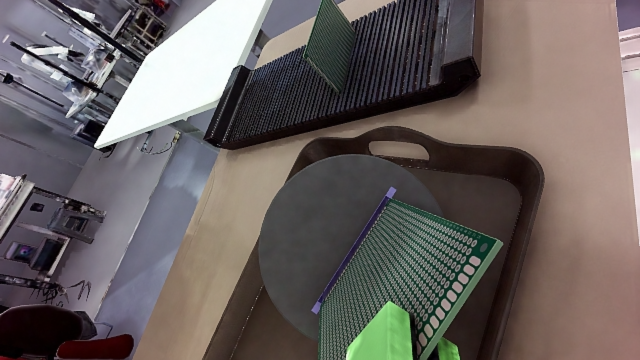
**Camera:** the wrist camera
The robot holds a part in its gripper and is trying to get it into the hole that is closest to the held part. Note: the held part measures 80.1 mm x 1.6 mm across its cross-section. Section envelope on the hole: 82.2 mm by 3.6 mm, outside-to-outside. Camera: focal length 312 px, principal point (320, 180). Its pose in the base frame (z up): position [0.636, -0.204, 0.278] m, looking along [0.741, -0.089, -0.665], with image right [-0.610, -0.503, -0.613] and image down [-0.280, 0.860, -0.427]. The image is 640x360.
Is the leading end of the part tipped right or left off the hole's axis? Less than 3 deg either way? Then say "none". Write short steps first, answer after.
Leading end at (355, 252)
50 mm back along its center line: (366, 280)
If it were straight, that would be at (367, 266)
The difference has a component of 1.4 px left
At about 2.18 px/mm, that's 1.4 / 2.18 = 0.6 mm
Its tail end leans asin(0.6 / 50) = 1° that way, so its leading end points right
So: none
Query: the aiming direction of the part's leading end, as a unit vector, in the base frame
[0.74, -0.12, -0.67]
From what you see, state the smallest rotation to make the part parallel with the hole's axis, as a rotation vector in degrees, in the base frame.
[5, 3, 5]
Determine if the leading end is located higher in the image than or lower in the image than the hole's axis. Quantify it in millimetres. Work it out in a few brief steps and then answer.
Leading end at (355, 252), hole at (354, 249)
Gap along the axis ≈ 12.1 mm
Pushed straight in, it lands at (353, 250)
Its miss has a component of 1.4 px down in the image
Scale that way ≈ 1.55 px/mm
Offset = 1.4 / 1.55 = 0.9 mm
So: 0.9 mm lower
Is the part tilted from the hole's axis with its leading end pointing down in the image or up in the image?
up
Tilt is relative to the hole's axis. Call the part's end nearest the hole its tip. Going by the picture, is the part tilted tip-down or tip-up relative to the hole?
tip-up
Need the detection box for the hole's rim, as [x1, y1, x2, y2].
[317, 195, 390, 304]
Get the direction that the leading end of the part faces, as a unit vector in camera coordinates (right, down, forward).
[0.02, -0.02, 1.00]
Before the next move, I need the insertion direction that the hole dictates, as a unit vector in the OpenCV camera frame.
[0.00, 0.11, 0.99]
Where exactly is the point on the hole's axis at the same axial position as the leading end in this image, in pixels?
(356, 251)
